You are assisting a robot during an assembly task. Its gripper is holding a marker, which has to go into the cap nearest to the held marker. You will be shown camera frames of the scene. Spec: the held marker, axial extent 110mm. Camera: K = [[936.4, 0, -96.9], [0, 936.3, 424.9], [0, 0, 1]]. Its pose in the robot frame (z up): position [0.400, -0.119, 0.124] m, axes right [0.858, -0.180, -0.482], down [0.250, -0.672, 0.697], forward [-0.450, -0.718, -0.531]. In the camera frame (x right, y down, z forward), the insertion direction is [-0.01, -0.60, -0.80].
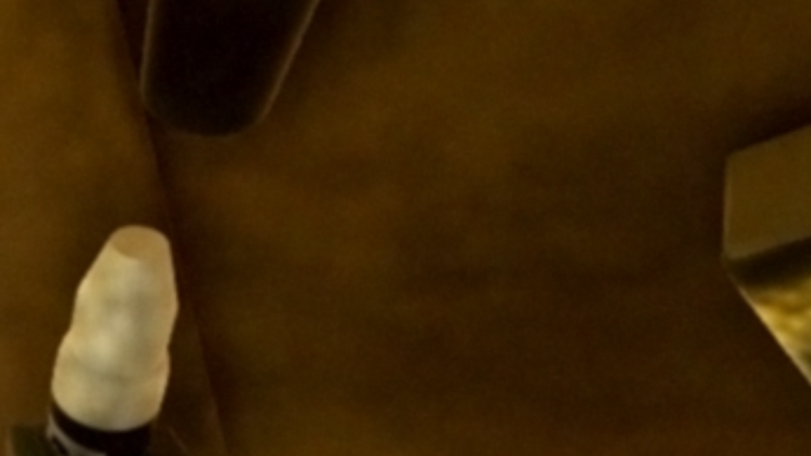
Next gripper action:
Tilt the marker's rear end 6 degrees away from the camera, pivoting on its leading end. Shift the marker 3.1 mm right and 3.1 mm away from the camera. Then guide it straight in.
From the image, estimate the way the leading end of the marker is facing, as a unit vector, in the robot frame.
[0.16, 0.98, -0.10]
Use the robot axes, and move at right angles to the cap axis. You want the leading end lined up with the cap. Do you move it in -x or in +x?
+x
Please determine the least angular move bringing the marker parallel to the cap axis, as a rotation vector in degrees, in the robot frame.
[6, -1, -2]
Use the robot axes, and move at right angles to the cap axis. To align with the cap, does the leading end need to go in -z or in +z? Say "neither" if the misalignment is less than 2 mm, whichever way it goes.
-z
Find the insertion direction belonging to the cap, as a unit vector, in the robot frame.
[0.20, 0.98, 0.01]
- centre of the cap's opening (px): (203, 96)
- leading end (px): (139, 242)
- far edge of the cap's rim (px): (211, 64)
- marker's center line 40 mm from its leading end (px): (95, 439)
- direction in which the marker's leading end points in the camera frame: [0.01, -0.69, -0.72]
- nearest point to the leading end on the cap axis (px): (166, 233)
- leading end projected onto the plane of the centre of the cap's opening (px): (173, 106)
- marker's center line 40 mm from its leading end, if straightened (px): (95, 419)
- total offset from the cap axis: 4.4 mm
